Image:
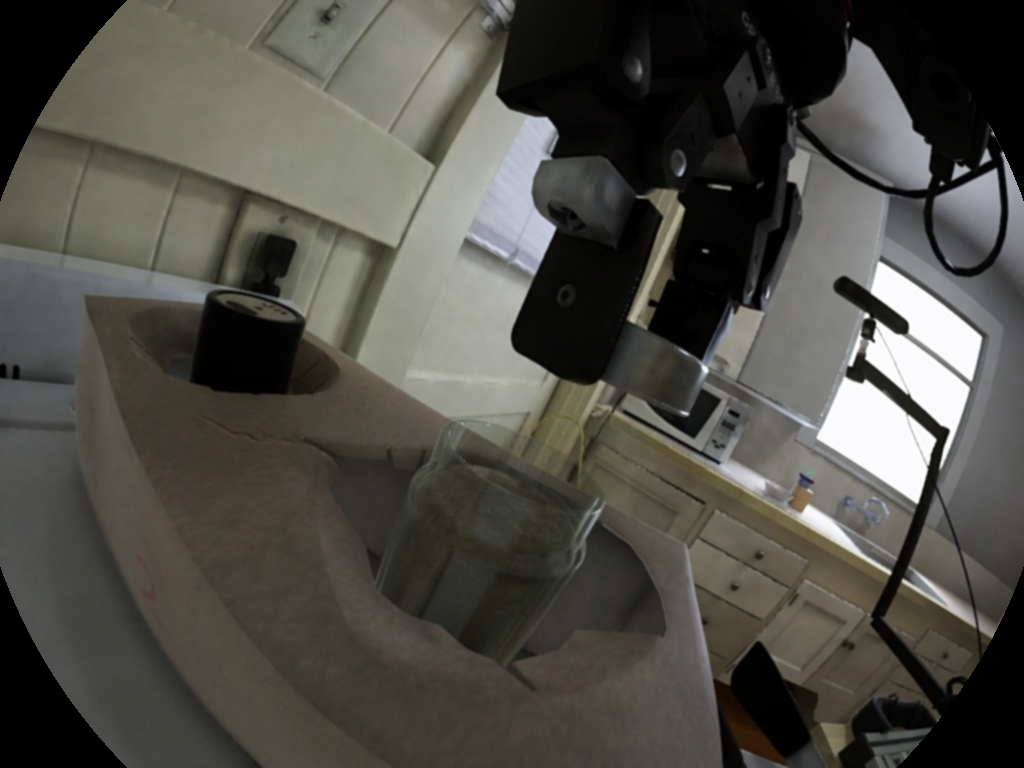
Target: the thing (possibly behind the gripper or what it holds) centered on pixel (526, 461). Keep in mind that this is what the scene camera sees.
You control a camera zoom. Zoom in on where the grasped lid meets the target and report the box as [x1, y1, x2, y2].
[380, 170, 800, 590]
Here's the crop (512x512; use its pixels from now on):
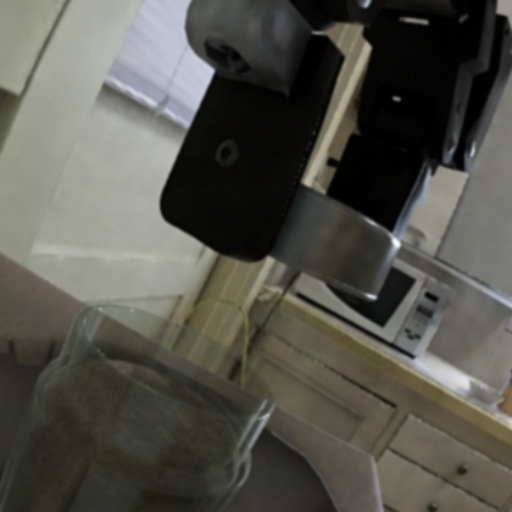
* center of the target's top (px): [178, 354]
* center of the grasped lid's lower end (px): [278, 252]
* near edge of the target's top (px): [150, 393]
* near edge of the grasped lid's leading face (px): [280, 263]
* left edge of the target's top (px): [84, 305]
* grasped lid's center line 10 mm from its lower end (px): [299, 208]
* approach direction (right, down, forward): [-0.40, 0.90, 0.17]
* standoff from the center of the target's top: 23 mm
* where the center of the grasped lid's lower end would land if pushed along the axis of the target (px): [231, 348]
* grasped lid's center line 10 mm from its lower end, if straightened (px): [298, 208]
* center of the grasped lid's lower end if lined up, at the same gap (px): [234, 236]
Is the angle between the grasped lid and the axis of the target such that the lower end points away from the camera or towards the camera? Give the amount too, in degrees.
away, 1.1 degrees
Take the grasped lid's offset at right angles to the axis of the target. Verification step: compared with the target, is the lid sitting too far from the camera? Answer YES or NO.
YES
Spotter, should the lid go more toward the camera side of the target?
Yes
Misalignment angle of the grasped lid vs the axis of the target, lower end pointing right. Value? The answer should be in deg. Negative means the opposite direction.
-0.3
